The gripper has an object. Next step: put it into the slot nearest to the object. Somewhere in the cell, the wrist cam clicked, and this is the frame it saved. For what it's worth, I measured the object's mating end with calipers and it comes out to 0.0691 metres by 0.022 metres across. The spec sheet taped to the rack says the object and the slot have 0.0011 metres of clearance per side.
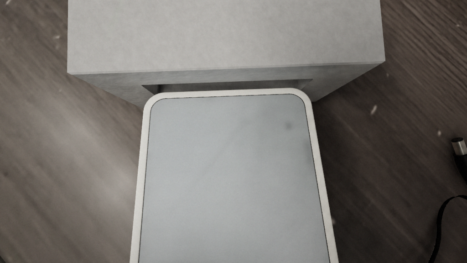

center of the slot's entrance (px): (228, 89)
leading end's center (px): (227, 101)
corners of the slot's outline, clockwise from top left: (140, 85), (313, 78), (297, 92), (158, 97)
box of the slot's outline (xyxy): [140, 78, 313, 97]
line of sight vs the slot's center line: 75 degrees
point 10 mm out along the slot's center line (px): (228, 110)
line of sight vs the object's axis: 63 degrees
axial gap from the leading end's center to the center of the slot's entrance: 5.5 mm
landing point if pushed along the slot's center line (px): (227, 89)
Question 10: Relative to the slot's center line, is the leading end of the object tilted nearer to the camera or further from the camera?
further
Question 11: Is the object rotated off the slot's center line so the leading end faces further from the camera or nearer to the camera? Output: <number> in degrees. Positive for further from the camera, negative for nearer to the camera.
15
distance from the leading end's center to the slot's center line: 0.4 mm
